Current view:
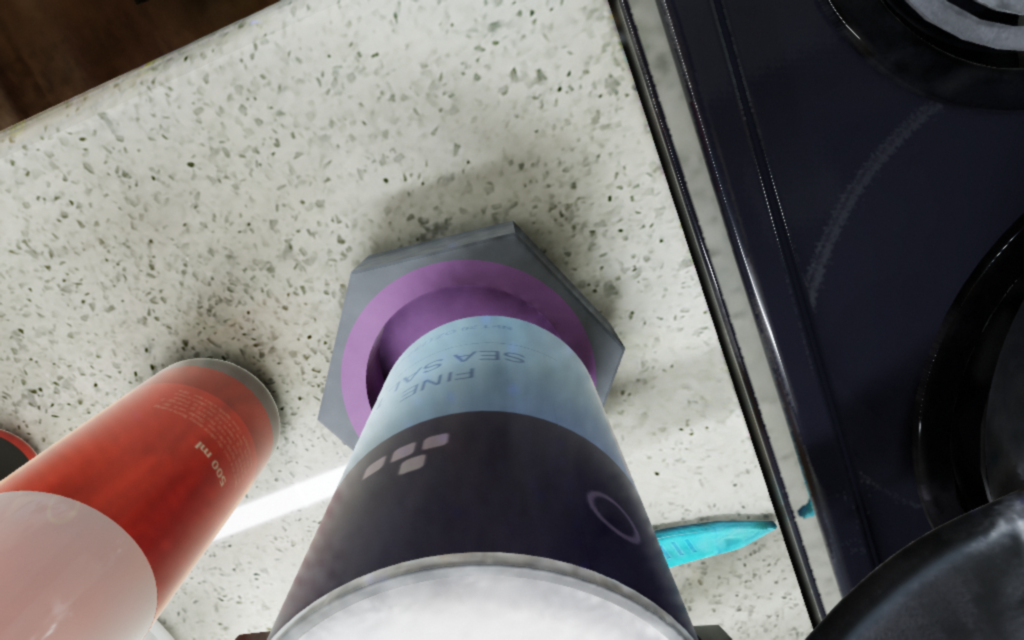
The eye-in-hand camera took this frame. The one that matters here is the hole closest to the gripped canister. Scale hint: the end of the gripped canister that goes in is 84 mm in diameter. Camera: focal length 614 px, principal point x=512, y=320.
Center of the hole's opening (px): x=469, y=385
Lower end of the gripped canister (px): x=489, y=422
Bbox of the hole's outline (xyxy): [365, 285, 571, 475]
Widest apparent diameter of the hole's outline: 206 px
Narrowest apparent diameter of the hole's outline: 190 px
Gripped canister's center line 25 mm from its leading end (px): x=489, y=454
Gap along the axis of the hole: 34 mm
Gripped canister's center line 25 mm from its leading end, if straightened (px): x=488, y=454
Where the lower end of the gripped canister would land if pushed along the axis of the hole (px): x=490, y=387
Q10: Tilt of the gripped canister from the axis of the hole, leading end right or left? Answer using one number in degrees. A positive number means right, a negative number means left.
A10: -1
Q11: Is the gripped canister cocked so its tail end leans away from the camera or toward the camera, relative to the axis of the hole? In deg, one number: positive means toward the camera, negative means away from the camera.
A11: 0
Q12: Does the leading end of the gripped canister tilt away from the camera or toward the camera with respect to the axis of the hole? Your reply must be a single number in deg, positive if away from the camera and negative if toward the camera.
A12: 0
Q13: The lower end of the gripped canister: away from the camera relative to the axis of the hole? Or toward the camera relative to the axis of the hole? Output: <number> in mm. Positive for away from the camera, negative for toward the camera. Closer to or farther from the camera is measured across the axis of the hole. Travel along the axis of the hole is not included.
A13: 0
